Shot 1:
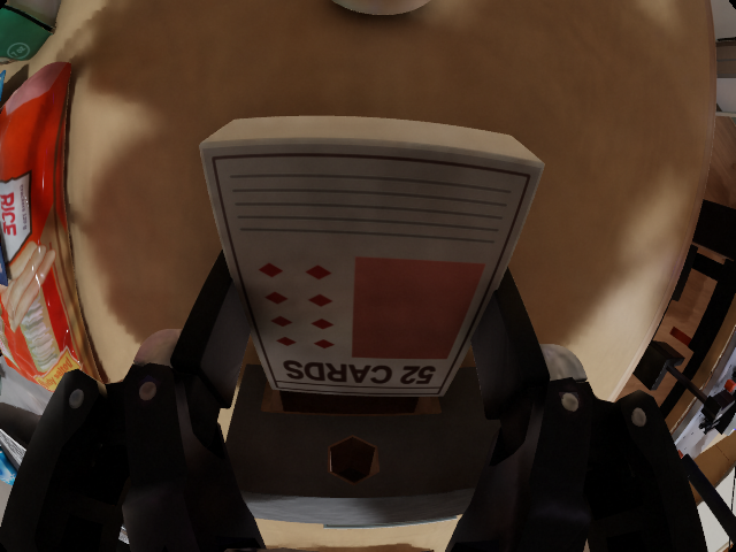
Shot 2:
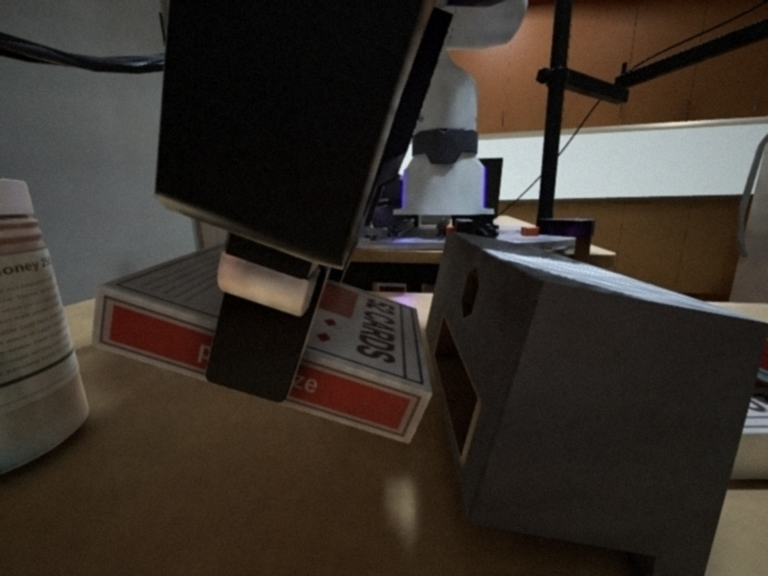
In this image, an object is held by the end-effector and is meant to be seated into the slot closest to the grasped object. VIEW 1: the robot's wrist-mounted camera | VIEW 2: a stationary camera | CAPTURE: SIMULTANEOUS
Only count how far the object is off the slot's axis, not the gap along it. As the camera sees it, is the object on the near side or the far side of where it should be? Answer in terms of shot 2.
the far side
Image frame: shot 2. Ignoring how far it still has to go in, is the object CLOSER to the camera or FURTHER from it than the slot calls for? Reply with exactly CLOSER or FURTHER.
FURTHER
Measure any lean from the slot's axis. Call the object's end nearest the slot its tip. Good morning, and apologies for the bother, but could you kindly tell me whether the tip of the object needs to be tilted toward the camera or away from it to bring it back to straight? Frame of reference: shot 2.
Toward
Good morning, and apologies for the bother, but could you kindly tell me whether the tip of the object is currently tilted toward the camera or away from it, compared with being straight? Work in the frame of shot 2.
Away
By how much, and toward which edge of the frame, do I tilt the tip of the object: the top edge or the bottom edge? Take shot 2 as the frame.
8° toward the top edge
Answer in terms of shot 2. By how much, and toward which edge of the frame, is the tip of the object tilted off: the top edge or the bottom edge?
8° toward the bottom edge
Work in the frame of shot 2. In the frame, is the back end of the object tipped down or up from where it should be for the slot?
up
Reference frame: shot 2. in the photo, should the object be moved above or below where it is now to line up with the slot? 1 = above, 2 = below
2
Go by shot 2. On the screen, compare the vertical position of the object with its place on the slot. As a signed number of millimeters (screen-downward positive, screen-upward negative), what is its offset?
-0.9 mm
